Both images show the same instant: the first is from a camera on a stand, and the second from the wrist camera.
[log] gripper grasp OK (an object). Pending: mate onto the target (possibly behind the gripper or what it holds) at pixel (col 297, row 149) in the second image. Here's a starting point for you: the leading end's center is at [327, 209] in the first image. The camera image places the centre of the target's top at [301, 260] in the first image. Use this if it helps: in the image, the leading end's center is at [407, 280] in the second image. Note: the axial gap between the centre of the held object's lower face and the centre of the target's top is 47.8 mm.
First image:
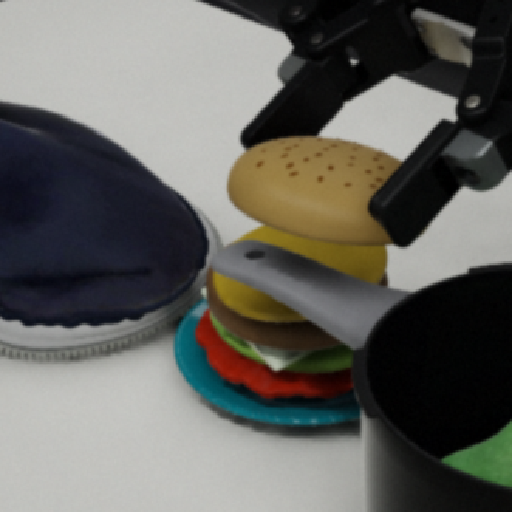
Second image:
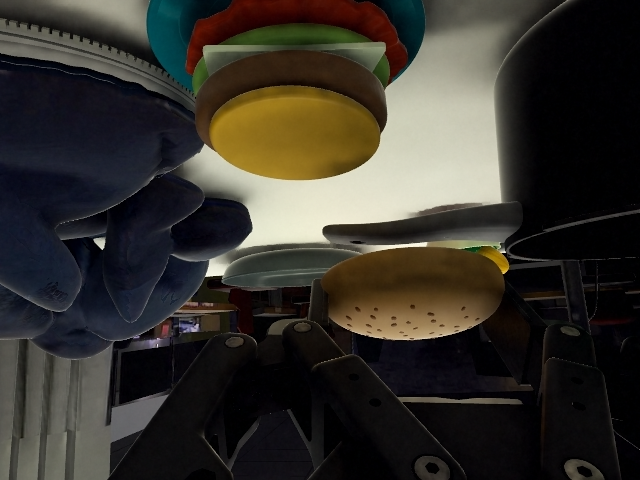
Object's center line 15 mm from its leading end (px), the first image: [335, 166]
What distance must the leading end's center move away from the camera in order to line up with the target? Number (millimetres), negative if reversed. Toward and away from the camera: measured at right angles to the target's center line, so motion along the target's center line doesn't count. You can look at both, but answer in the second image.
-22.8
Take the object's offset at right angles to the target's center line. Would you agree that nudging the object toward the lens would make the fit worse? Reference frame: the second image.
No
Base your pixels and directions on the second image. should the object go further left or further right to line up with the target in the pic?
further left
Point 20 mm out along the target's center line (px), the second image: [300, 202]
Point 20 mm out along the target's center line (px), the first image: [301, 214]
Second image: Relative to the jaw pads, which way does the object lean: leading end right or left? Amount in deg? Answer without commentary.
1° left
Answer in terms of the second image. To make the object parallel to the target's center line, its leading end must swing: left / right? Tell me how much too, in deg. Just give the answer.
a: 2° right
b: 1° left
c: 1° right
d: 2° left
d
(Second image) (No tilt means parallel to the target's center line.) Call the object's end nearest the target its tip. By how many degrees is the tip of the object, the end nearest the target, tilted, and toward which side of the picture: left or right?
2° to the right
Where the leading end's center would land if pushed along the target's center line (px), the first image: [325, 326]
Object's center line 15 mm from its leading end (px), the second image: [410, 318]
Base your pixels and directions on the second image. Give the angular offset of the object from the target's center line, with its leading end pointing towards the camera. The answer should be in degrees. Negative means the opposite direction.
-14
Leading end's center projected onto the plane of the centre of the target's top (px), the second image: [396, 162]
